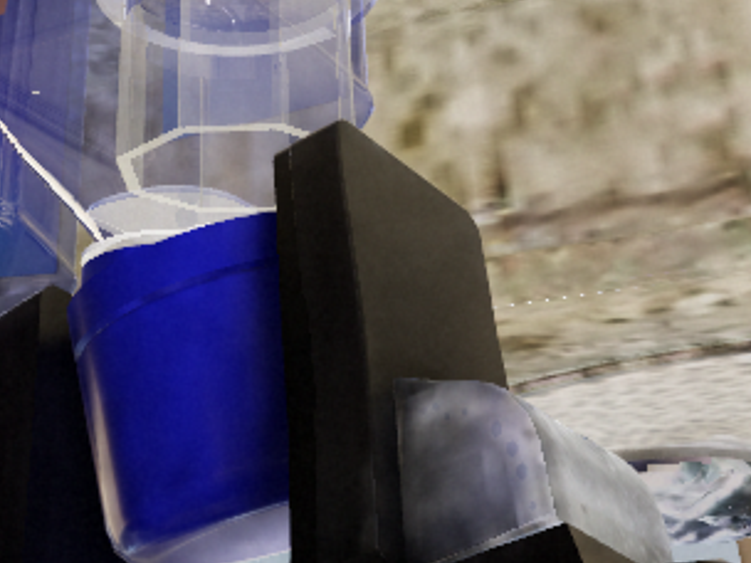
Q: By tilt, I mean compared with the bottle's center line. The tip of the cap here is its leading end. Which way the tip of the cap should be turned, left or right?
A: It should be turned to the right.
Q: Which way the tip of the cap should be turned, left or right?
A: It should be turned to the right.
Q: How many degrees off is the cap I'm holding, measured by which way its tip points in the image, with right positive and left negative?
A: -12.8°
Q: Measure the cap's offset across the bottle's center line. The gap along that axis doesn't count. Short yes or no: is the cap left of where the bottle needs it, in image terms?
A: Yes
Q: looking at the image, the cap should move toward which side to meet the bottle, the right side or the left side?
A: the right side
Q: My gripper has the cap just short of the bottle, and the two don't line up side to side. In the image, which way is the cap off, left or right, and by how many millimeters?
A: Left, 0.8 mm
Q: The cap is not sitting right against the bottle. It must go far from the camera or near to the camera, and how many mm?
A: Far from the camera, by 5.2 mm.
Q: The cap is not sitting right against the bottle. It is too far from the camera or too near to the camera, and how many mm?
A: Too near to the camera, by 5.2 mm.
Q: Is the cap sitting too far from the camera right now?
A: No
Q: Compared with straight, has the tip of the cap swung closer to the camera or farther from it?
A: farther
